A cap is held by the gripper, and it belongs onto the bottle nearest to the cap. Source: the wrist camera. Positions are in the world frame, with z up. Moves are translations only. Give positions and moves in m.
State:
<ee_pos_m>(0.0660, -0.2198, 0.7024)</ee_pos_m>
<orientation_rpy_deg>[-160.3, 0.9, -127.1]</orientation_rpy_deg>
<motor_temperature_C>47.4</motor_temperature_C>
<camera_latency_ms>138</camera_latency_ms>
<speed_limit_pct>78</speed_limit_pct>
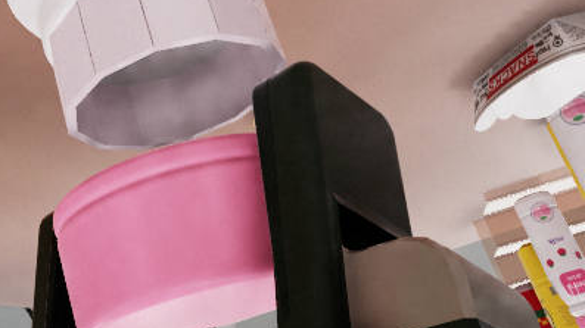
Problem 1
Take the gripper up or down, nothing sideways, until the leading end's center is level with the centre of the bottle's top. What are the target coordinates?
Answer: (0.0660, -0.2198, 0.6912)

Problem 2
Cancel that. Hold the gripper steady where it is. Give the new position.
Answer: (0.0660, -0.2198, 0.7024)

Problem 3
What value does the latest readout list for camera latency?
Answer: 138 ms
